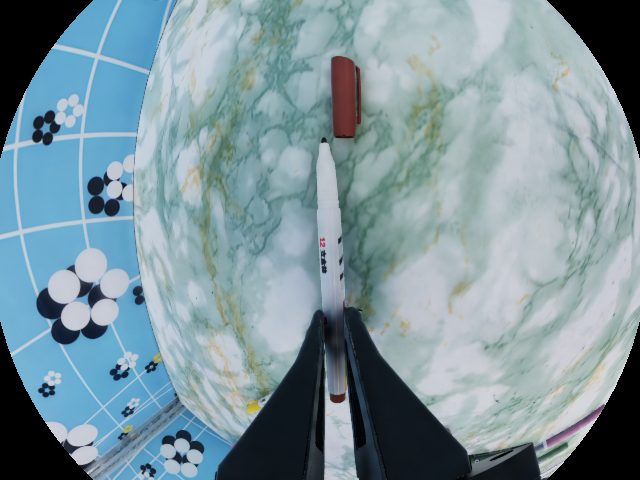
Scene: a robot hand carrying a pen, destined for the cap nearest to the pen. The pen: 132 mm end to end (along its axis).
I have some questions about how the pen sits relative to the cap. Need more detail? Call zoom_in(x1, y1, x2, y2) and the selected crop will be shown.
zoom_in(280, 110, 380, 210)
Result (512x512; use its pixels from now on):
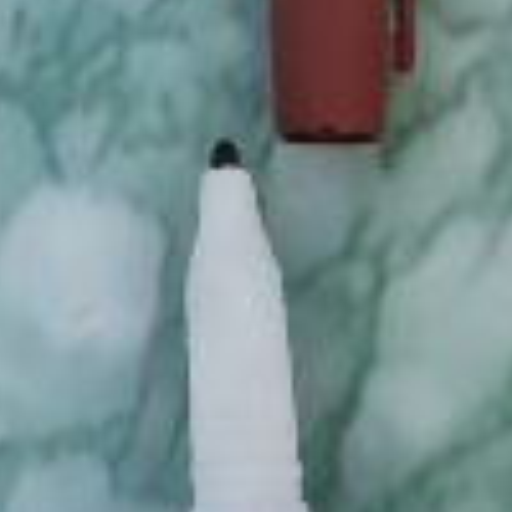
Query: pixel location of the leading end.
(223, 139)
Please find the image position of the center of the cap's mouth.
(330, 138)
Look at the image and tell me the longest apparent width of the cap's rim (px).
101 px
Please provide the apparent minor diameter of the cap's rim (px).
15 px
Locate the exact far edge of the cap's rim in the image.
(328, 145)
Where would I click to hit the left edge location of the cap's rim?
(279, 137)
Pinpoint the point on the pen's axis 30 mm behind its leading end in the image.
(246, 474)
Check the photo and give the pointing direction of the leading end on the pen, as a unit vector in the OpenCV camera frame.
[-0.06, -1.00, -0.06]
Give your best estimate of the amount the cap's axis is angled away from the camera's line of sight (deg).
81°
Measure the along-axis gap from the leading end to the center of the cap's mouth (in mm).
1.1 mm
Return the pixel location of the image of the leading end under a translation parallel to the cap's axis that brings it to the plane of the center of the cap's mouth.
(223, 127)
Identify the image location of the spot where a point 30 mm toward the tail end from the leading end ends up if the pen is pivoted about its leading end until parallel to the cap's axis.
(225, 473)
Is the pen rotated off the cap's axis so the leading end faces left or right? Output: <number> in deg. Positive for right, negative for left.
-4
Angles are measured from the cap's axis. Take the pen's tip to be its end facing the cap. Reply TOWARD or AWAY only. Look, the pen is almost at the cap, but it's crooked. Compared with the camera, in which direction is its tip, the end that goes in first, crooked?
AWAY
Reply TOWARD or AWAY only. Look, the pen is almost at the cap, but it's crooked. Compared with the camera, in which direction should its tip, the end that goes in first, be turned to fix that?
TOWARD
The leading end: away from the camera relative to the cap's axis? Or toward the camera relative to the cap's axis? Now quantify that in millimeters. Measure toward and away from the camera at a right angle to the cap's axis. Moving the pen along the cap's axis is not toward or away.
Can't tell exactly from this view: somewhere between 15.0 mm toward and 1.0 mm toward. A closer look or another angle would help.
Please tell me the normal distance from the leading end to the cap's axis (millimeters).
11.3 mm
